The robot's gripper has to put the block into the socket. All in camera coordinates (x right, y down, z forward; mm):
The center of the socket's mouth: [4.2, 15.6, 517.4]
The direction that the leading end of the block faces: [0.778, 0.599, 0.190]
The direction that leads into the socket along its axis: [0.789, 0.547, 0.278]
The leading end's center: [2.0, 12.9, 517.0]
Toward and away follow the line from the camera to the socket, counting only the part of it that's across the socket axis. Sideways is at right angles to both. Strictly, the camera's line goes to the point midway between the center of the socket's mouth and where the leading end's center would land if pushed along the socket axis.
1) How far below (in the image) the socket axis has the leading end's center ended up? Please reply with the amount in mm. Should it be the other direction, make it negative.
-0.9

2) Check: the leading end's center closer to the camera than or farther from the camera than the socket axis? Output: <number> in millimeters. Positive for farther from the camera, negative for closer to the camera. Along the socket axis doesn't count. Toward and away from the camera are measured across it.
0.5

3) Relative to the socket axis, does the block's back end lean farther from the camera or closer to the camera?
Farther

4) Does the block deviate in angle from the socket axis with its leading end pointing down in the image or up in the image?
Down
